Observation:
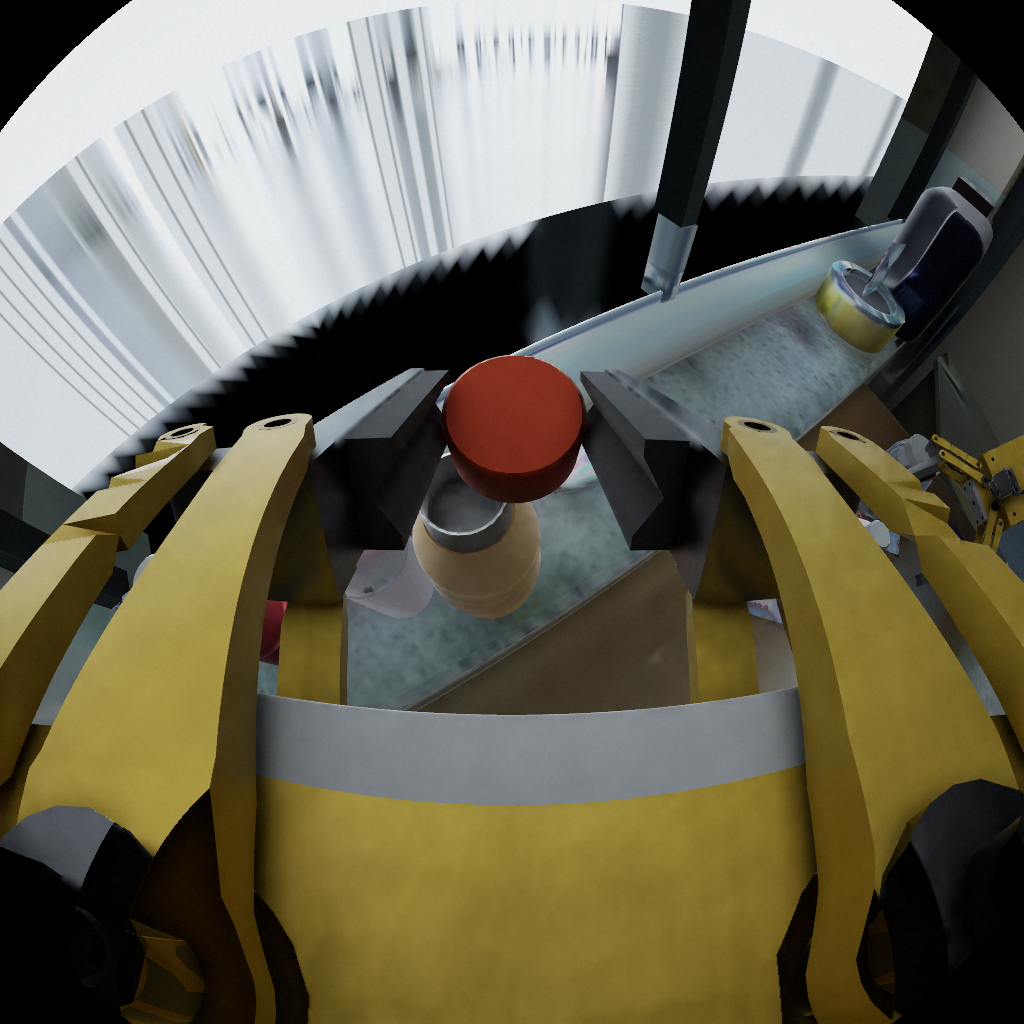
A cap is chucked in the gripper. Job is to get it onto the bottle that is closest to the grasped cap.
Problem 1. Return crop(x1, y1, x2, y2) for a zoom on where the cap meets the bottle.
crop(320, 290, 690, 660)
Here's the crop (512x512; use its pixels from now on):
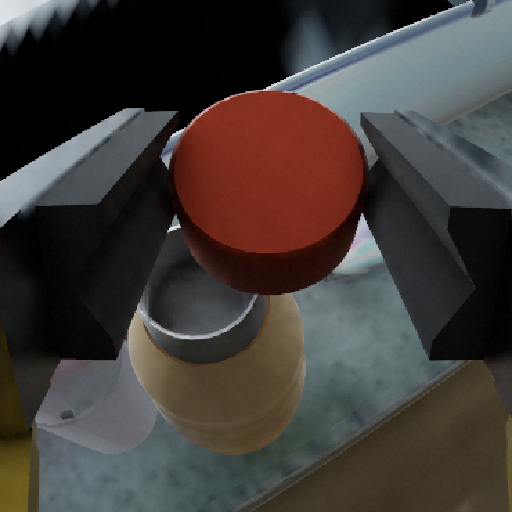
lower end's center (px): [269, 210]
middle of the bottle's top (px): [196, 278]
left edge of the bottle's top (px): [130, 290]
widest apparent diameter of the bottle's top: 135 px
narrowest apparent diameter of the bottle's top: 120 px
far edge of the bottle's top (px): [188, 221]
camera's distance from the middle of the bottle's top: 16.1 cm
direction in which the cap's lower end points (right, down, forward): [0.02, 0.29, 0.96]
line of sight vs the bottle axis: 26 degrees
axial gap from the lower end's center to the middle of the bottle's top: 27.8 mm
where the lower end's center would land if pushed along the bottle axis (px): [271, 265]

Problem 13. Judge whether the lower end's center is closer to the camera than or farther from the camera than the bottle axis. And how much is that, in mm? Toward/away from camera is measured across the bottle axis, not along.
0.1 mm farther

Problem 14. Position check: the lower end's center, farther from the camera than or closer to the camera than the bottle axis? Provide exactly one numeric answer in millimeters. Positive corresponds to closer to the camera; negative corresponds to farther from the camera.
-0.1

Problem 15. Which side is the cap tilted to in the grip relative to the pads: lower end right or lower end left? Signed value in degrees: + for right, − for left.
1

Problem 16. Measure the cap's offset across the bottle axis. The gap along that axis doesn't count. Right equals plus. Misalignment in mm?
20.2 mm

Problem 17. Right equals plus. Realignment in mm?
-20.2 mm

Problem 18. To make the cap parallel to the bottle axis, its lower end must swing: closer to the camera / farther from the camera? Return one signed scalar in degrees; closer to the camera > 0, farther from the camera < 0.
5

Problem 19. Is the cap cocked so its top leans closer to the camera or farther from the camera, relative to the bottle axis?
closer
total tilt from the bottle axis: 5 degrees
